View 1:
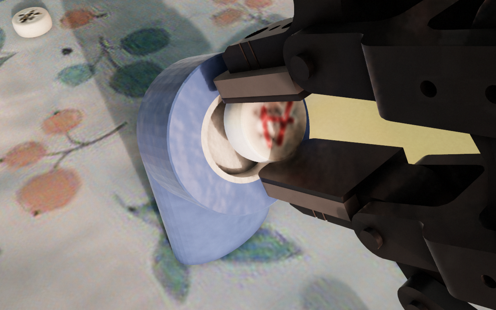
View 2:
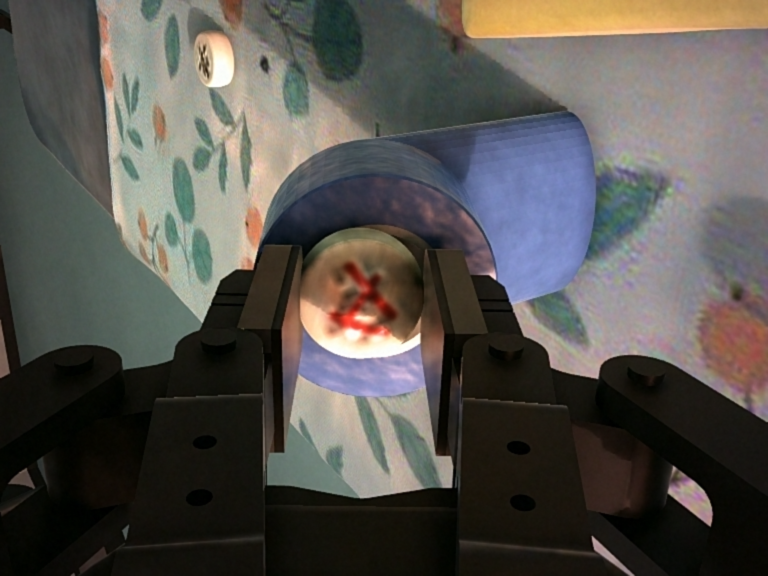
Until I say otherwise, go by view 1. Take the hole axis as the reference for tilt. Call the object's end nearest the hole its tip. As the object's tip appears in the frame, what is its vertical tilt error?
Tip tilted down

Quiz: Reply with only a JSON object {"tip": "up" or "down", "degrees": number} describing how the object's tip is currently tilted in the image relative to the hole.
{"tip": "down", "degrees": 4}

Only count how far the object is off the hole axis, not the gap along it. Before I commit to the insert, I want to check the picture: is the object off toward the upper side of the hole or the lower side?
It's off toward the upper side in the picture.

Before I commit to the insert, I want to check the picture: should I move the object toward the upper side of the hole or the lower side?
Move it toward the lower side in the picture.

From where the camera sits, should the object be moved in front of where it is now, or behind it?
in front

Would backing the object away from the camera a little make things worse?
Yes

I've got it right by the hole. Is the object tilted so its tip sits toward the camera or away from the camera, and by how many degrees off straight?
Tip toward the camera, 5°

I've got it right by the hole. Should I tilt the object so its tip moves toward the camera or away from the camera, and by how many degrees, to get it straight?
Tip away from the camera, 5°
